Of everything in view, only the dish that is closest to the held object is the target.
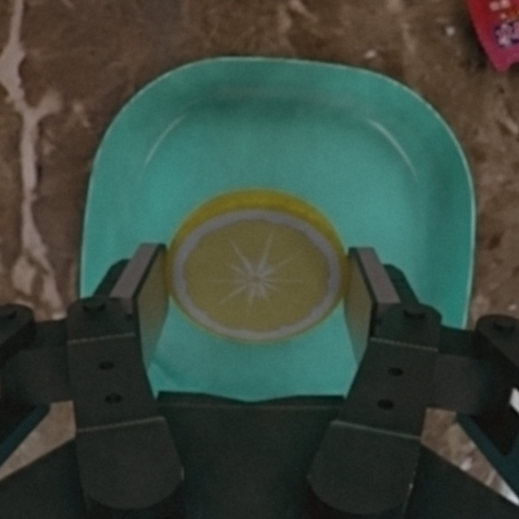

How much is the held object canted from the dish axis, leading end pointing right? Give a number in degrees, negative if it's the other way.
0

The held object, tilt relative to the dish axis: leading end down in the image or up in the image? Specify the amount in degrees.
up, 36°

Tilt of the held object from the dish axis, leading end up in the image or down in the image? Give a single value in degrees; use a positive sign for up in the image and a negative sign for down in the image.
36

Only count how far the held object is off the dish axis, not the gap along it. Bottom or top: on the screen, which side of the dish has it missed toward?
bottom

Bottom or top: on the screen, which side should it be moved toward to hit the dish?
top
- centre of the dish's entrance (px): (278, 256)
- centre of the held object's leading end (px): (256, 261)
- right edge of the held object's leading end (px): (343, 261)
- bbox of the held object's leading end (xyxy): [170, 187, 343, 323]
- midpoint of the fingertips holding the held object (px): (256, 282)
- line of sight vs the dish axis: 2°
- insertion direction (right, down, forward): [0.00, 0.04, 1.00]
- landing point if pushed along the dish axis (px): (258, 259)
